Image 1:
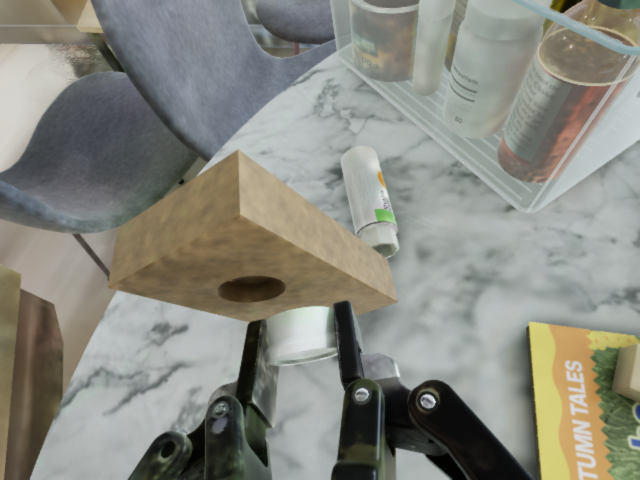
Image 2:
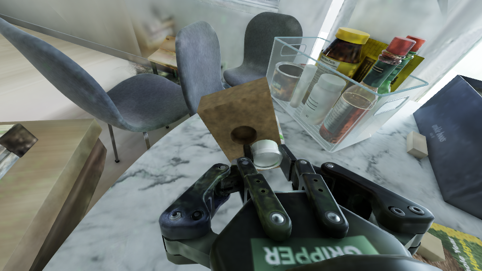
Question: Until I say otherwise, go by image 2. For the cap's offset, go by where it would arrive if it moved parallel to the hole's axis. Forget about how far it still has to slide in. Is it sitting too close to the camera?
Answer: No

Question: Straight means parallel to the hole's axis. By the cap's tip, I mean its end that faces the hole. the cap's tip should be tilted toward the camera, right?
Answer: no

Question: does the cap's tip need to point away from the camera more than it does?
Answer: yes

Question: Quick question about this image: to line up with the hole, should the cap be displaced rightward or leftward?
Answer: It should be displaced leftward.

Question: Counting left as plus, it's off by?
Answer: -20.6 mm
